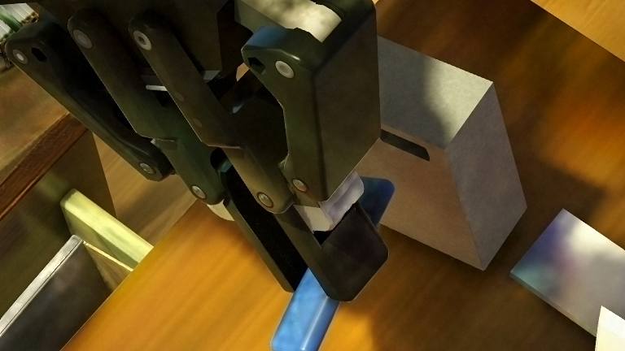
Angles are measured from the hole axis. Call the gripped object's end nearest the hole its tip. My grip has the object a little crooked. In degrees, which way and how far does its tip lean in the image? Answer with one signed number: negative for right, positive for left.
8.7°
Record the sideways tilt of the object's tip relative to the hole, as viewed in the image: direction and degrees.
Left, 8.7°
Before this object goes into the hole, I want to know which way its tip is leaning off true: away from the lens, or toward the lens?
Toward the lens
